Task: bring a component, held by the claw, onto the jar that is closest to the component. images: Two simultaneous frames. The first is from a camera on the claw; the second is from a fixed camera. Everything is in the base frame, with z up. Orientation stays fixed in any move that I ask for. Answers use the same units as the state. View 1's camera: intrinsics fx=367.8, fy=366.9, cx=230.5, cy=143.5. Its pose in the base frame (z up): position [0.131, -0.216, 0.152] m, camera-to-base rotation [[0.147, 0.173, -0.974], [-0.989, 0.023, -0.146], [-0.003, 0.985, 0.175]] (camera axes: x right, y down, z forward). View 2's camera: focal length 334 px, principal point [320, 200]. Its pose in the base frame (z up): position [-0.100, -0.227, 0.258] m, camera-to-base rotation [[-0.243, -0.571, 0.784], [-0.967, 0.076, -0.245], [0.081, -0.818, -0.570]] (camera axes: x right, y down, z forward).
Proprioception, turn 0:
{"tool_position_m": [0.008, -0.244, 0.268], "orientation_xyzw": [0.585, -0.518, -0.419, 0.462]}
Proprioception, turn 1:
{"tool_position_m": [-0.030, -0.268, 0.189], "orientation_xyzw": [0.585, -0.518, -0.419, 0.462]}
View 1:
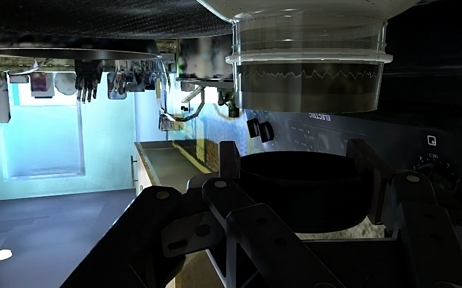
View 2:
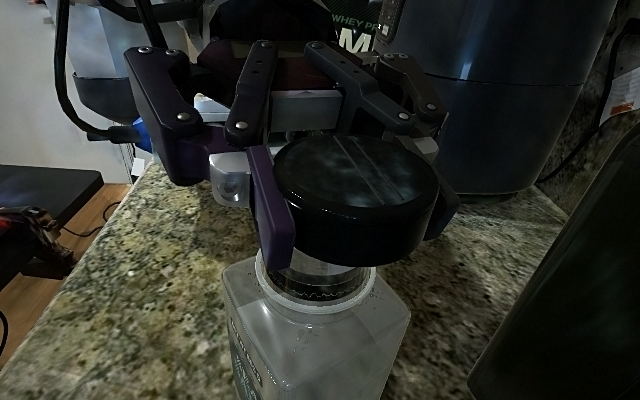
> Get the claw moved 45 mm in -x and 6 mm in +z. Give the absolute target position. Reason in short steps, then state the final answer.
Now at [-0.030, -0.268, 0.189]
Move by [-0.045, 0.000, 0.006]
x: -0.030 - 0.045 = -0.075
y: -0.268 + 0.000 = -0.268
z: 0.189 + 0.006 = 0.195
Final answer: [-0.075, -0.268, 0.195]
